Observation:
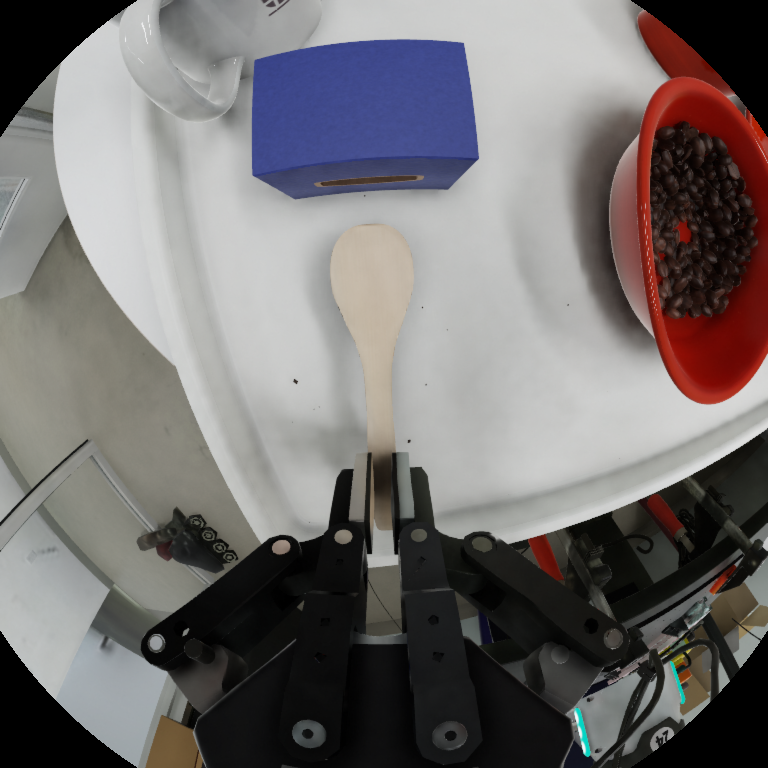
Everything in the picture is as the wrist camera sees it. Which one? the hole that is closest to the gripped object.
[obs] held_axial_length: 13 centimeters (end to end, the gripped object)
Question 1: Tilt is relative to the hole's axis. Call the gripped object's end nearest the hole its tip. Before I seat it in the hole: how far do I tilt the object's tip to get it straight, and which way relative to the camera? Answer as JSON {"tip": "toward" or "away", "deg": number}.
{"tip": "toward", "deg": 7}
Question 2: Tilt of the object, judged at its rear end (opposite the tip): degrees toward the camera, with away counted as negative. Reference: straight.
7°
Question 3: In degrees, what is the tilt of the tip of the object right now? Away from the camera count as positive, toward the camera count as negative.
+7°
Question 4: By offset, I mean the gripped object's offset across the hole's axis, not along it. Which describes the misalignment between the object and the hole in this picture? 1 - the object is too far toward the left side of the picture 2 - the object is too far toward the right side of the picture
1
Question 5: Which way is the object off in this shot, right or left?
It's off to the left.
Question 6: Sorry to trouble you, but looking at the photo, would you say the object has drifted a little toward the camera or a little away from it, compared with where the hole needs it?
toward
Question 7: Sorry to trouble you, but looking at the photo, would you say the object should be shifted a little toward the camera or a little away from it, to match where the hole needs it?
away
